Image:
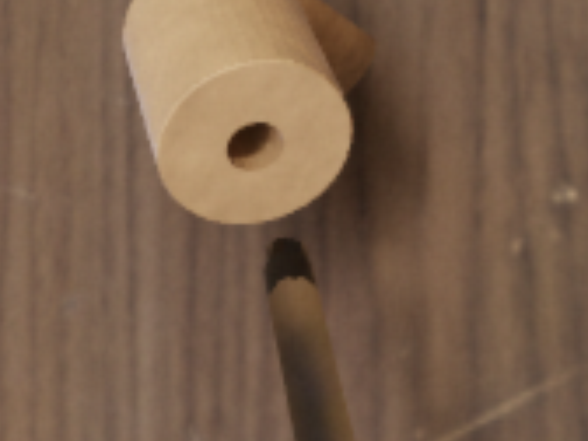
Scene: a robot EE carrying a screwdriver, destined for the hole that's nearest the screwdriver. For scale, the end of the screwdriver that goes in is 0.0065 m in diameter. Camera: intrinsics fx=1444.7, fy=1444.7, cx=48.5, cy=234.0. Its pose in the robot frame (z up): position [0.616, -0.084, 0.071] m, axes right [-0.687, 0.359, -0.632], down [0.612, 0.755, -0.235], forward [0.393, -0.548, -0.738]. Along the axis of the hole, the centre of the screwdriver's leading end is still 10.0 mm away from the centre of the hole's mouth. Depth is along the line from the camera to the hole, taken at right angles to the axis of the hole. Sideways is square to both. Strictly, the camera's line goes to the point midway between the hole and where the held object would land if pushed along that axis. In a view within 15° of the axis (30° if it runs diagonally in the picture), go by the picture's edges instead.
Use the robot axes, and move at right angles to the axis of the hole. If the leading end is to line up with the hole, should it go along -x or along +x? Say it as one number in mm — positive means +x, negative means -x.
-5.2
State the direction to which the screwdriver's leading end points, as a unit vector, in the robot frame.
[0.00, -0.86, -0.51]
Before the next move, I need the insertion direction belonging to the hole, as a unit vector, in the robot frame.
[0.00, -0.93, -0.37]
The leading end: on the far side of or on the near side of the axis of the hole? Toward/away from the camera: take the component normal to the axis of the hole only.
far side
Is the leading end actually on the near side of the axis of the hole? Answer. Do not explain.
no
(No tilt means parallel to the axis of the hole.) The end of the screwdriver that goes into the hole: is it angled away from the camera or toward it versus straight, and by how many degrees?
Away from the camera, 8.5°
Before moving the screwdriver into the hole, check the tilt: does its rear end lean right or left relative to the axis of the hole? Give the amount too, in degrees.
left, 4.2°
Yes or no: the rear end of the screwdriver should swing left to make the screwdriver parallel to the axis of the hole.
no
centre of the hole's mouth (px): (255, 146)
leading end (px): (281, 243)
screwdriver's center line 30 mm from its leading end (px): (310, 376)
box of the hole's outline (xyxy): [226, 122, 284, 170]
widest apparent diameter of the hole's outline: 59 px
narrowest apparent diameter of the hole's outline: 46 px
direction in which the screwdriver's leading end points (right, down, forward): [0.02, -0.53, 0.85]
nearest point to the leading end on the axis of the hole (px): (271, 189)
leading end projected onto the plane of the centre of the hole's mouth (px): (265, 200)
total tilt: 9.5°
